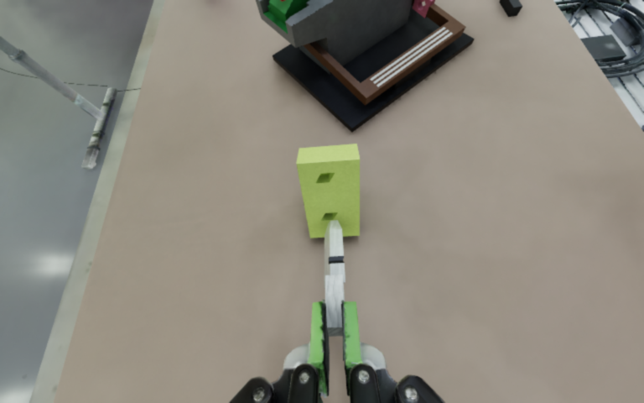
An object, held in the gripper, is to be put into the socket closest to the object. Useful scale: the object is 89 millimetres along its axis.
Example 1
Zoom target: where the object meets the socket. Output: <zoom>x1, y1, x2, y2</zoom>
<zoom>280, 180, 380, 280</zoom>
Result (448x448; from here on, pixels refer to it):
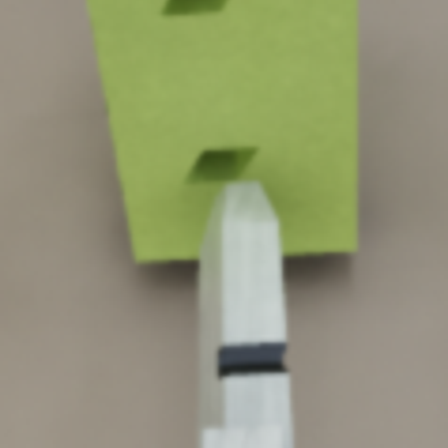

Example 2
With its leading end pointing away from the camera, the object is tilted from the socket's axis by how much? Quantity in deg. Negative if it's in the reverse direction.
-3

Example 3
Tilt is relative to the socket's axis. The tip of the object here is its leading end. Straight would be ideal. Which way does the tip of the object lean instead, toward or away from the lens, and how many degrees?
Toward the lens, 3°

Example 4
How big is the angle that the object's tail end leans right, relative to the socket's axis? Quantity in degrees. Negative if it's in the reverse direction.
0

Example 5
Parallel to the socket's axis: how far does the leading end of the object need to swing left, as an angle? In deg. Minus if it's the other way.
0

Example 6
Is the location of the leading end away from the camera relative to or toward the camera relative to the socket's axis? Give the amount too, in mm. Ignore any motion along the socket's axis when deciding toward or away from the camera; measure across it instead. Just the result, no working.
Away, 1 mm
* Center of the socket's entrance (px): (220, 165)
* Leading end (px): (237, 189)
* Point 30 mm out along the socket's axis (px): (220, 283)
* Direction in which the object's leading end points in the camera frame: [0.01, -0.68, 0.74]
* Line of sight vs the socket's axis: 43 degrees
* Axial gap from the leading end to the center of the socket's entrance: 6 mm
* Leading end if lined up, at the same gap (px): (220, 185)
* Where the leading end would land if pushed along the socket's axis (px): (236, 169)
